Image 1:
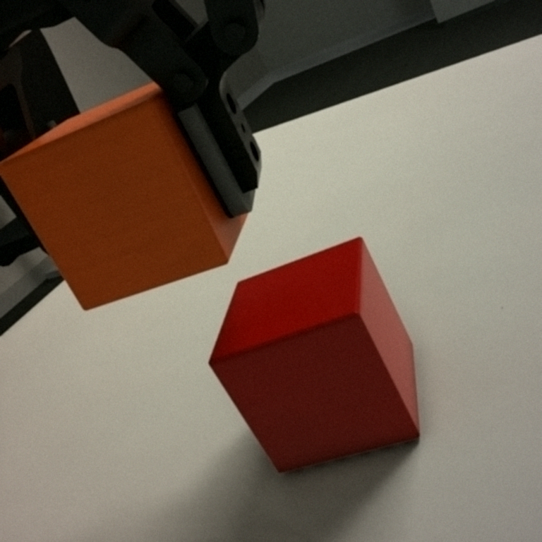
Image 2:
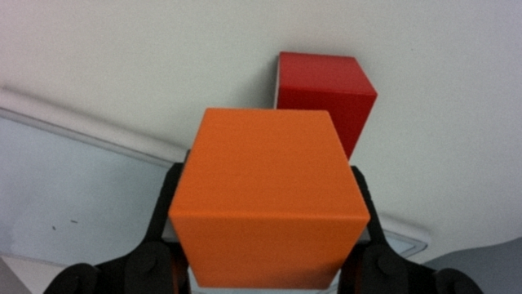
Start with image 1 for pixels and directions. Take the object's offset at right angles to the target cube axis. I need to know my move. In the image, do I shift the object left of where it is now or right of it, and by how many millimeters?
Right of it, 25.3 mm
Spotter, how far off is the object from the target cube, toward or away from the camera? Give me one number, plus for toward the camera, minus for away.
-15.0 mm
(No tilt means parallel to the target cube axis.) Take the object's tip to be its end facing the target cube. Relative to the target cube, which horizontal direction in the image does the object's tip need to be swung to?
Right
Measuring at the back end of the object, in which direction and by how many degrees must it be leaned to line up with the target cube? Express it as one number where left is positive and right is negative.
+4°
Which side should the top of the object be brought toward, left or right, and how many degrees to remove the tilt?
Left, 4°
